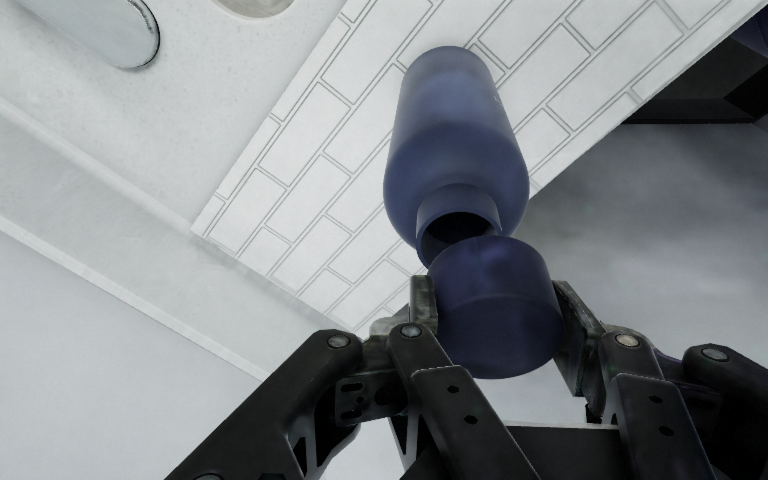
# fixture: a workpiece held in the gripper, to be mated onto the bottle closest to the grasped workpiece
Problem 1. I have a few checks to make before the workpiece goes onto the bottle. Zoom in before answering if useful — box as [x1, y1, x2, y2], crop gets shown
[350, 130, 610, 390]
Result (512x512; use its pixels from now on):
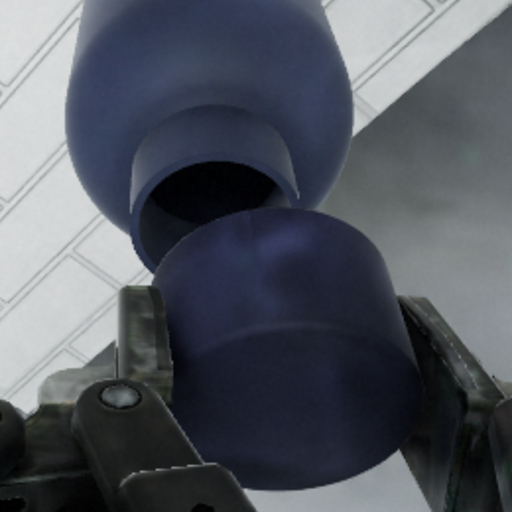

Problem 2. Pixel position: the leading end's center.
(266, 294)

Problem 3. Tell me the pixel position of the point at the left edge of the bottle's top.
(129, 237)

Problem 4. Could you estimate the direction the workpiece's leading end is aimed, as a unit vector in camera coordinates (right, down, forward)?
[0.04, -0.65, 0.76]

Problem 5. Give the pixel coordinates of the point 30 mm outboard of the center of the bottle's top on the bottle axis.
(223, 318)

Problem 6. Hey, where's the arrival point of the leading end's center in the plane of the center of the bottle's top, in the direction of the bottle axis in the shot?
(252, 201)

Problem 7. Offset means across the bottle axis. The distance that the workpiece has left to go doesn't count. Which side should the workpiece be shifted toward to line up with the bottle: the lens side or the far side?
the far side

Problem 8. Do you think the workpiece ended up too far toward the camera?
Yes

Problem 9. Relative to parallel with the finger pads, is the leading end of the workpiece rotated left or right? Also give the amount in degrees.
0.2 degrees left

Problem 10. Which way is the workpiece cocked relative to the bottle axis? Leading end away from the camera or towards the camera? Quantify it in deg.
6.9 degrees towards
